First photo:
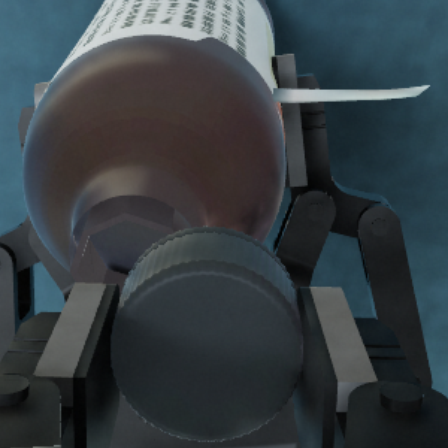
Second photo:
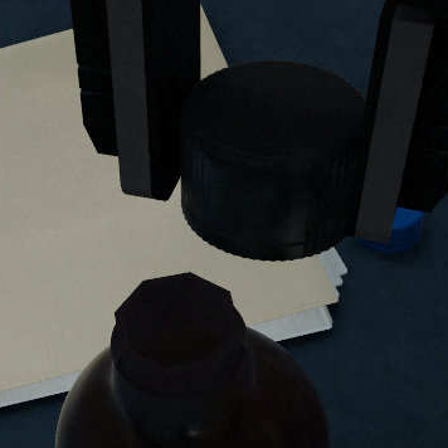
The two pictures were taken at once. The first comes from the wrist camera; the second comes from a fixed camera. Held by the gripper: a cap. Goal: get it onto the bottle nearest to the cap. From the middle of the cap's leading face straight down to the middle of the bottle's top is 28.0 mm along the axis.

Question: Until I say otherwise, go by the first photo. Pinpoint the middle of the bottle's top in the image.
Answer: (131, 269)
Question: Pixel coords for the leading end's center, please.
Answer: (209, 310)
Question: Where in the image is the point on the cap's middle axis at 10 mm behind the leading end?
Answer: (207, 333)
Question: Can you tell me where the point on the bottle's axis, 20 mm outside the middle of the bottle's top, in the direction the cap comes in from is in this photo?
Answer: (119, 321)
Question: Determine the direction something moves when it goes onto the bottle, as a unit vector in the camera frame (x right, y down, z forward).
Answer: [0.03, -0.39, 0.92]
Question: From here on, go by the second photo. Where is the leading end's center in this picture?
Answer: (270, 203)
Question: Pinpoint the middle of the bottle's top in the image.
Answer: (177, 320)
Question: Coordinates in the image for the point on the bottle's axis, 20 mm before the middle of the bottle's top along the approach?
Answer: (168, 251)
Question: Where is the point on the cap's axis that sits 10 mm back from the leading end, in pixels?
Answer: (273, 153)
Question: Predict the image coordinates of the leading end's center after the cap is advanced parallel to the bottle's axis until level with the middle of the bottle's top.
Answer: (269, 306)
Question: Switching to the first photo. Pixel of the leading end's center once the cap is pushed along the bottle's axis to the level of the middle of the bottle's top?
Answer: (213, 237)
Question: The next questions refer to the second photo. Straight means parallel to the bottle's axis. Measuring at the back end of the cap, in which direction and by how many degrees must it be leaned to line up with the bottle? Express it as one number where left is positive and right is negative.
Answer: +3°
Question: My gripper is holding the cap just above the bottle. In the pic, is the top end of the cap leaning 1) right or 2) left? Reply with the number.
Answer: 1
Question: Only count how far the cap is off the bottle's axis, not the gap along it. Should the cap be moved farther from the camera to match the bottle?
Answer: No
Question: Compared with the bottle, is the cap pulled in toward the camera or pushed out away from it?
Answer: Pushed out
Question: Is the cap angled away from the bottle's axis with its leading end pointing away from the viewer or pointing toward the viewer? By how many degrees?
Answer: 9° toward
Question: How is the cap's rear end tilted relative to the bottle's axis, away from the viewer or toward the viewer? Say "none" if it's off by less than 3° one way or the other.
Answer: Away
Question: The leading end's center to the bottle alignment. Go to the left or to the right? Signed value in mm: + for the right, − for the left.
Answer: -17.7
